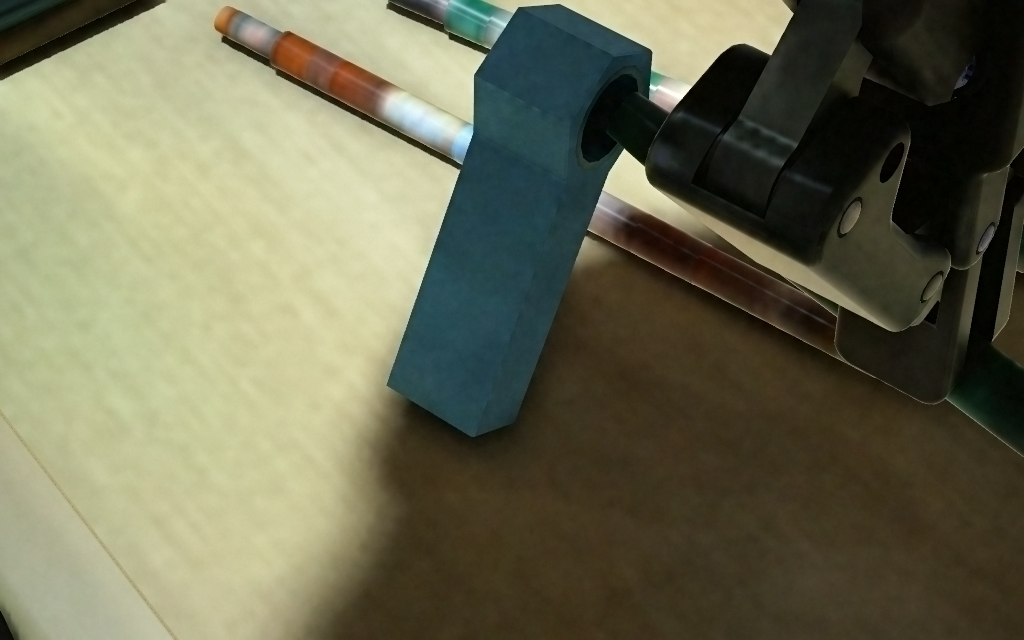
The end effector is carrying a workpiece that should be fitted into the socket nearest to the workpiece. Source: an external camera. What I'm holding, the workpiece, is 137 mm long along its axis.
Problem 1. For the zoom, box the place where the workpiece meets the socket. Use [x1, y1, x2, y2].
[470, 0, 680, 210]
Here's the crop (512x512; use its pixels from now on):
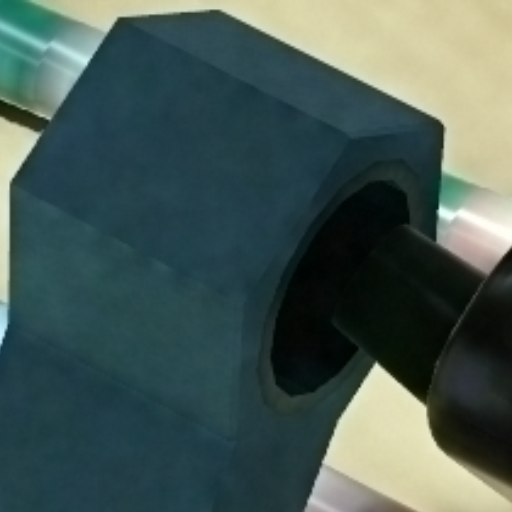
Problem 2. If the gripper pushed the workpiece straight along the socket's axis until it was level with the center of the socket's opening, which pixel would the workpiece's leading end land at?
[347, 263]
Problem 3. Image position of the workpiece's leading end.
[368, 273]
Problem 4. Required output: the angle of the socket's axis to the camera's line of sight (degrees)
66
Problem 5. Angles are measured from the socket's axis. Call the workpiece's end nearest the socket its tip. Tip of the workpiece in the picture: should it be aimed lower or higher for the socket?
lower
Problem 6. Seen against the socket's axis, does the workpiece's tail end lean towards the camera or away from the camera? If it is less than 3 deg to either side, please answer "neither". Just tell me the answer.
away
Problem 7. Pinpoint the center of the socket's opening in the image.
[341, 288]
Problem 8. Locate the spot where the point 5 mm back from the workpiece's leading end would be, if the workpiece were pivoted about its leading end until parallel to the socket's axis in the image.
[424, 302]
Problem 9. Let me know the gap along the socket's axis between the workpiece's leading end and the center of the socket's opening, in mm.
1.8
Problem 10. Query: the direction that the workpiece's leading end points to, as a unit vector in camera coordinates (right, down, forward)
[-0.77, -0.60, 0.22]
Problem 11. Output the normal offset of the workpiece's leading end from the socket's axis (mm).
2.1
